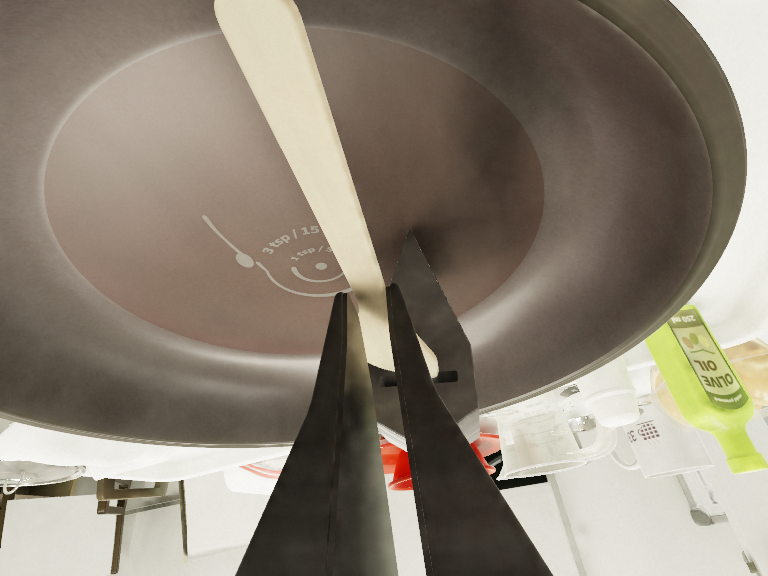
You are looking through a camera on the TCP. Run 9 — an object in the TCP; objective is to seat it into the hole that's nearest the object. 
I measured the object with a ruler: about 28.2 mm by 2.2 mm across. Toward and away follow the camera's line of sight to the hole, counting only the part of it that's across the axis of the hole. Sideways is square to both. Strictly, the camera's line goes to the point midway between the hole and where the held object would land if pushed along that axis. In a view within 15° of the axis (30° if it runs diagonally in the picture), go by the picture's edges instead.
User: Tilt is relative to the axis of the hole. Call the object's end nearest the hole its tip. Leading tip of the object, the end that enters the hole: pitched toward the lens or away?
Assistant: Away

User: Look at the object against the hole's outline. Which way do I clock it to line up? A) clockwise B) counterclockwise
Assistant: B

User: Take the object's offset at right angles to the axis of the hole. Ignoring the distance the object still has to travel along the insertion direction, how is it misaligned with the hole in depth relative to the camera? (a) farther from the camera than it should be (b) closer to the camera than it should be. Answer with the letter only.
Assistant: a

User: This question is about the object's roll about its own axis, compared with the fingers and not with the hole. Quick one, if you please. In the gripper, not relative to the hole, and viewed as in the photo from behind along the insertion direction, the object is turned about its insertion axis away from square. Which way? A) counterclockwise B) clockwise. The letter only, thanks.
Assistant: B

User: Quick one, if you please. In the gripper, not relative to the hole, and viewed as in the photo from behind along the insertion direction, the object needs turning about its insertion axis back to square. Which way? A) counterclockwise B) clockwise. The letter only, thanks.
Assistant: A

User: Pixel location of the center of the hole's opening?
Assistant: [418, 378]

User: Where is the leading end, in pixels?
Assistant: [402, 370]

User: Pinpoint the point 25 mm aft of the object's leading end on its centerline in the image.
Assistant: [392, 346]

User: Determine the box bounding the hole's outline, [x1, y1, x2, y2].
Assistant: [379, 370, 458, 387]

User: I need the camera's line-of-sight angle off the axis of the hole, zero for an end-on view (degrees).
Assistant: 20

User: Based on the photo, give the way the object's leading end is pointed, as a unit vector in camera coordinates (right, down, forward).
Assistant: [0.16, 0.48, 0.86]

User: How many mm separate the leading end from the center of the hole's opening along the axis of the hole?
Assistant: 8.7 mm

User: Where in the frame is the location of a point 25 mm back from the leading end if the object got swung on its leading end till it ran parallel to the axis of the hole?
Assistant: [389, 344]

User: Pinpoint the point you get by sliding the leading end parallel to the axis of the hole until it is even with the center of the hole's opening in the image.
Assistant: [405, 378]

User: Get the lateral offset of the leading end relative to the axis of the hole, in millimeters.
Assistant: 4.8
